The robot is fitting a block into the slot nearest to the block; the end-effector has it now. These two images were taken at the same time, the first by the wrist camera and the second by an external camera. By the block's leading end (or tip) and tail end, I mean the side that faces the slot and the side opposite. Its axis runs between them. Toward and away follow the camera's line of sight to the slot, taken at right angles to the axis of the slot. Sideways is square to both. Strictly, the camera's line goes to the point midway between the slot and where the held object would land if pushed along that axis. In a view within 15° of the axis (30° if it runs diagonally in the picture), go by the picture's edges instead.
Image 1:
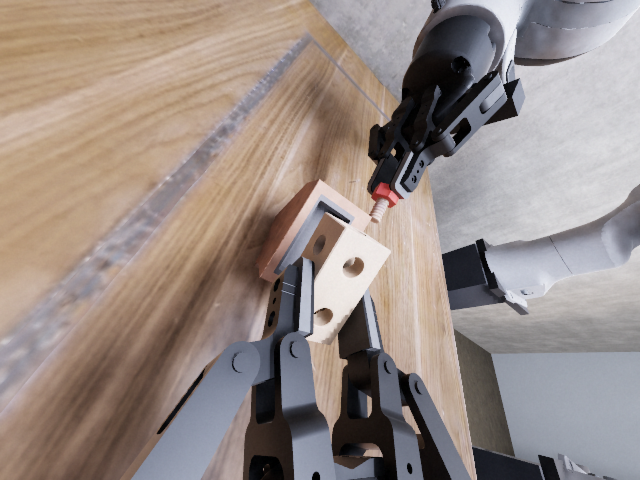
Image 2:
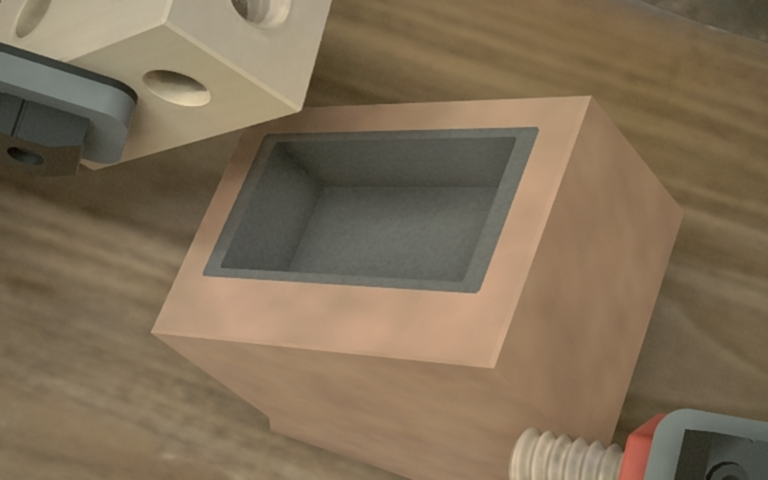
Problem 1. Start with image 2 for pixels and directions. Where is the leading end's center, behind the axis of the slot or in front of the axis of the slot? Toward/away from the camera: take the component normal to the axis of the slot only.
behind
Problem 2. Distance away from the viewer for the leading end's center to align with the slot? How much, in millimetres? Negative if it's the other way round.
-10
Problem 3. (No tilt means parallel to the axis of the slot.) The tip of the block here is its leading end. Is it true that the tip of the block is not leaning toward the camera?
No
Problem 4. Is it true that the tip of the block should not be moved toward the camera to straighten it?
Yes
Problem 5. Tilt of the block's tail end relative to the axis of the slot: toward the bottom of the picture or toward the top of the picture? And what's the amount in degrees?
9° down
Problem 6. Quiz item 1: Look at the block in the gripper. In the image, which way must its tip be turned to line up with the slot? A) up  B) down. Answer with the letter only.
B
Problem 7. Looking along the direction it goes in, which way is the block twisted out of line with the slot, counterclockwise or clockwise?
It's twisted 5° counterclockwise out of line.
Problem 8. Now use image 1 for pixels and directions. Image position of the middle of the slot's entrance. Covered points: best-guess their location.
[315, 244]
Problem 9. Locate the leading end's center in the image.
[320, 265]
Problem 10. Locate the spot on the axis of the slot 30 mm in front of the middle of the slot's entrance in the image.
[327, 253]
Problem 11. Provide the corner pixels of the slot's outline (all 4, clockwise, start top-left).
[320, 199], [350, 220], [310, 285], [278, 269]
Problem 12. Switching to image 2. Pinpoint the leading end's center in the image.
[212, 73]
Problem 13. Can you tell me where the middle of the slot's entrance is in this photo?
[361, 205]
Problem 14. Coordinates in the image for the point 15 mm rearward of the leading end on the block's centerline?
[147, 32]
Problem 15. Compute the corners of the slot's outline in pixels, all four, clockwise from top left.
[275, 141], [517, 136], [462, 282], [219, 267]
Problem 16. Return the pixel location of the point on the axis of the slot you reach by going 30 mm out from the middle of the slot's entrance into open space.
[268, 118]
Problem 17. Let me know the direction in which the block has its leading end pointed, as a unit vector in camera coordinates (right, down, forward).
[0.69, 0.42, 0.60]
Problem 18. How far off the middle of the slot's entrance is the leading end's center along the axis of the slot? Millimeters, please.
39 mm
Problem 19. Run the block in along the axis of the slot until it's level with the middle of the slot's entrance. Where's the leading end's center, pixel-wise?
[335, 187]
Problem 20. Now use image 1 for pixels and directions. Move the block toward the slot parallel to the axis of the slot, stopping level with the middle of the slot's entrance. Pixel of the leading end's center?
[305, 251]
